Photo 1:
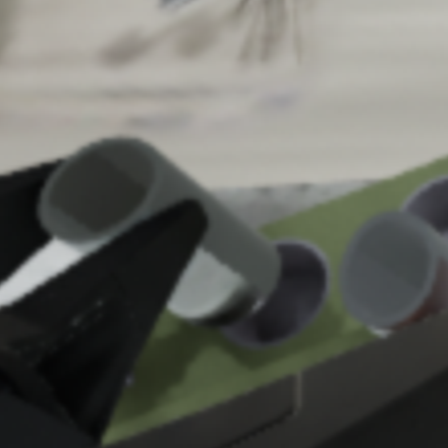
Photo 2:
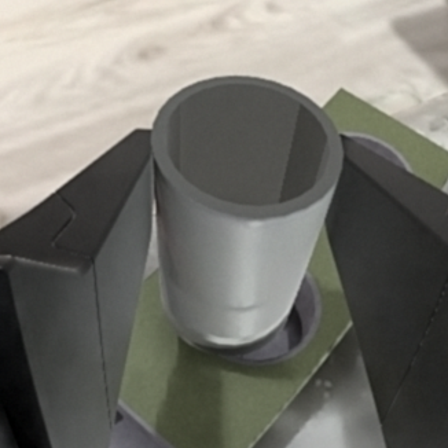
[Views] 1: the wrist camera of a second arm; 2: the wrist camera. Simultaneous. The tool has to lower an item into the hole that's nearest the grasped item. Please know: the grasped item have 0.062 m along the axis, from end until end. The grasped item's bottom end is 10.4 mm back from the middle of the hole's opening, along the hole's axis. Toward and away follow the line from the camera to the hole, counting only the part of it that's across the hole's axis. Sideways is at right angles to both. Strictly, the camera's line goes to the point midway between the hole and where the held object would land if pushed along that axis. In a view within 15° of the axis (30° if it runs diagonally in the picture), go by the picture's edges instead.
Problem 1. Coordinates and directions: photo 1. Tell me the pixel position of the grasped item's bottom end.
(228, 279)
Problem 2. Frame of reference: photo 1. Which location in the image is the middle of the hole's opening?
(273, 292)
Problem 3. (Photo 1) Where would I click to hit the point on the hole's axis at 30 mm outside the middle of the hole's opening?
(218, 256)
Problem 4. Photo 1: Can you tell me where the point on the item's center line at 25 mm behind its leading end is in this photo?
(182, 246)
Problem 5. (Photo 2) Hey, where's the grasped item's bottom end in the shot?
(225, 297)
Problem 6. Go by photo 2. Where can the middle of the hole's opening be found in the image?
(253, 301)
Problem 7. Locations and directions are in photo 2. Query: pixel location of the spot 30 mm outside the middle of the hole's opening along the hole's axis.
(265, 251)
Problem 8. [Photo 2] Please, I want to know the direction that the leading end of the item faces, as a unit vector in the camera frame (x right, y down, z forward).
[-0.02, 0.71, 0.70]
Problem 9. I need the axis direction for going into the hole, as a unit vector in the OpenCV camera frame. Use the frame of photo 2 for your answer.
[-0.01, 0.68, 0.73]
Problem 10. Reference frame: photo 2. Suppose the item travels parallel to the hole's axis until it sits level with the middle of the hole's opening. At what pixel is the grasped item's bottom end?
(223, 312)
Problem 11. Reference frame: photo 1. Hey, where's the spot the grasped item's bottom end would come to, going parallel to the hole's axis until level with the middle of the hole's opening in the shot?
(247, 291)
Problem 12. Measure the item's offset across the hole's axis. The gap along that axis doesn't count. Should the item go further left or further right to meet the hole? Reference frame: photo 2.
right
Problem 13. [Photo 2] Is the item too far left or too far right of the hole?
left
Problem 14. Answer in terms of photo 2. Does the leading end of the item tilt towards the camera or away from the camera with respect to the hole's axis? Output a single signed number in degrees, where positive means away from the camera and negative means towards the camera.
-2
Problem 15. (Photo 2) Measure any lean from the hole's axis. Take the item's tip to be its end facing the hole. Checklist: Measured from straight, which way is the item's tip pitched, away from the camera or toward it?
The tip is pitched 2° toward the camera.
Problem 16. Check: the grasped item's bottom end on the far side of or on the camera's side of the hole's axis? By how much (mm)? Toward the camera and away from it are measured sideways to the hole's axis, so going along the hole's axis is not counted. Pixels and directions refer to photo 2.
5.0 mm to the camera's side
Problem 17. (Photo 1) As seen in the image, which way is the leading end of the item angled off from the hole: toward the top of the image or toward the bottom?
bottom
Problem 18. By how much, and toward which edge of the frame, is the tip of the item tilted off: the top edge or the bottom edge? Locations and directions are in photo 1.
2° toward the bottom edge
